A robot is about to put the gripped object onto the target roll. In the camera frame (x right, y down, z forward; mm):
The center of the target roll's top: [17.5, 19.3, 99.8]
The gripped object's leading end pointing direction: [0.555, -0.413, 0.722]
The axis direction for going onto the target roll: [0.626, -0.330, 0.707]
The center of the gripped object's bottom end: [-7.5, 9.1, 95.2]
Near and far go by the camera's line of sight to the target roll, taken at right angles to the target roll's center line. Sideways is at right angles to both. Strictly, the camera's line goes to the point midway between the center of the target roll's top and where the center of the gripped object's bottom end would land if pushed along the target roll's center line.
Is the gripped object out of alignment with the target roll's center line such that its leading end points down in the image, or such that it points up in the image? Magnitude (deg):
6.3 deg up
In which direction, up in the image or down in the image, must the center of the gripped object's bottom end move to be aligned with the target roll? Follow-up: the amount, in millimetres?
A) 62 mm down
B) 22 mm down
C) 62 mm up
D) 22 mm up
B
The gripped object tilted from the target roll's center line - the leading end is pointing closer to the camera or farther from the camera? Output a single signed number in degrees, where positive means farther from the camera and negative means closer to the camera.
0.3
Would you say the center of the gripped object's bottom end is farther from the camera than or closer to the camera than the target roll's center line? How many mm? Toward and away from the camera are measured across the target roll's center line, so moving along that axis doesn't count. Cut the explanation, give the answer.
5 mm farther
